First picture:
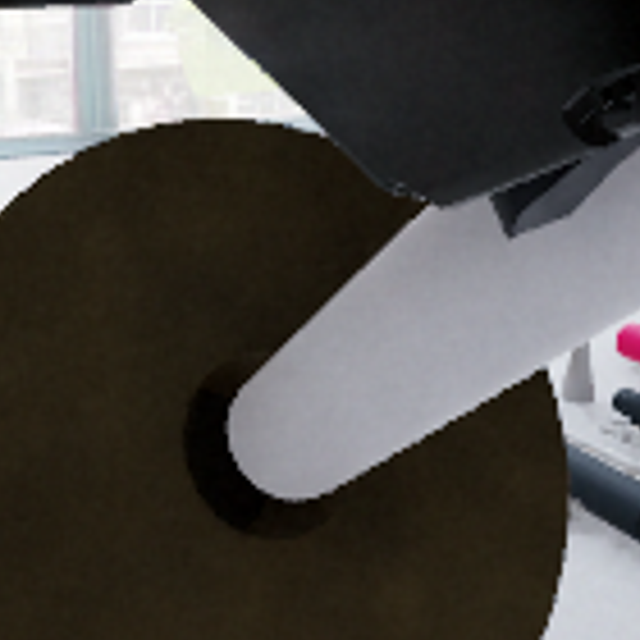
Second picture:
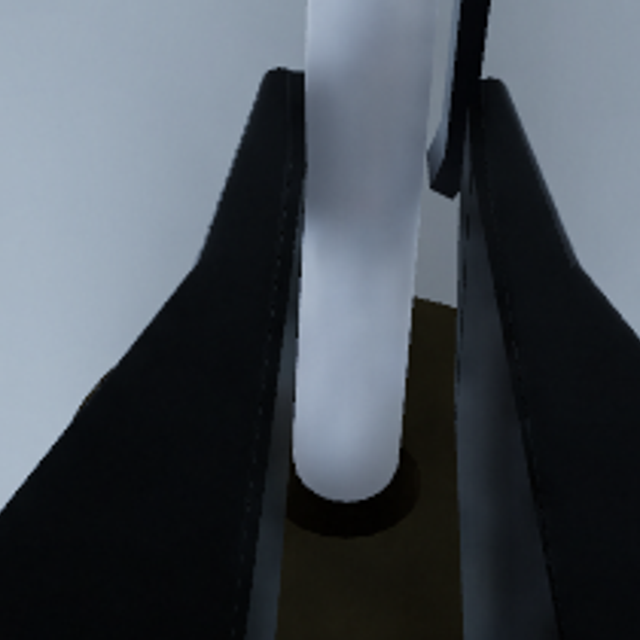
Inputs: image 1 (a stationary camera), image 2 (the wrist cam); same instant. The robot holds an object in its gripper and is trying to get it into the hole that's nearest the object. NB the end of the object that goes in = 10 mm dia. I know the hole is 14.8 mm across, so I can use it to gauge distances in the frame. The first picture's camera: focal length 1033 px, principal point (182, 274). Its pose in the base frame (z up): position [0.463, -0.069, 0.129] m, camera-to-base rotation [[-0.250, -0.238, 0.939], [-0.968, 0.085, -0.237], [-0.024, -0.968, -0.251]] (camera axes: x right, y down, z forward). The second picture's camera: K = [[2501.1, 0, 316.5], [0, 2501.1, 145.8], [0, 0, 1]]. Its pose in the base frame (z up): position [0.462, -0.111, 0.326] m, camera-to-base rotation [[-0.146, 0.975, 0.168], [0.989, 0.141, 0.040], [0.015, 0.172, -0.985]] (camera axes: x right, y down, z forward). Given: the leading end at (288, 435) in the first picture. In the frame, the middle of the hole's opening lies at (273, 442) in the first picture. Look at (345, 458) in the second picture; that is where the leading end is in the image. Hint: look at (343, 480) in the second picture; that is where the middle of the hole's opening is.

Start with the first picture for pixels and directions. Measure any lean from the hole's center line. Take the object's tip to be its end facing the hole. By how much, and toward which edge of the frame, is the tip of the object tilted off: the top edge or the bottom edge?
9° toward the bottom edge

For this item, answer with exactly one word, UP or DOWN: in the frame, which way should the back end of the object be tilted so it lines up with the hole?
DOWN

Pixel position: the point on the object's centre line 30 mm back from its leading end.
(505, 269)

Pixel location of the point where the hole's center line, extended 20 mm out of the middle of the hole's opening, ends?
(403, 401)

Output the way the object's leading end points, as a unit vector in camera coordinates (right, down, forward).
[-0.28, 0.41, 0.87]

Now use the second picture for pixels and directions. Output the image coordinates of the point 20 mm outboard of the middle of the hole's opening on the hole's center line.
(350, 327)

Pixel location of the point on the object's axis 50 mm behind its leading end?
(368, 96)

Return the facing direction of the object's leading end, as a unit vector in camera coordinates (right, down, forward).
[-0.03, 0.67, 0.74]

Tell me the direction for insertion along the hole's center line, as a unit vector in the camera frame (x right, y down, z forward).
[-0.03, 0.78, 0.63]

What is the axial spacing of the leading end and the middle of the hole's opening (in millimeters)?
3.1 mm

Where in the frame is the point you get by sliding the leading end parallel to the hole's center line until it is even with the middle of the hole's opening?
(344, 481)

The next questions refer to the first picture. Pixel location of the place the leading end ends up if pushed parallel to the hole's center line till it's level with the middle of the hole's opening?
(272, 440)

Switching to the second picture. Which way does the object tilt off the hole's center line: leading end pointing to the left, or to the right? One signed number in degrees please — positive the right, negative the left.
-1
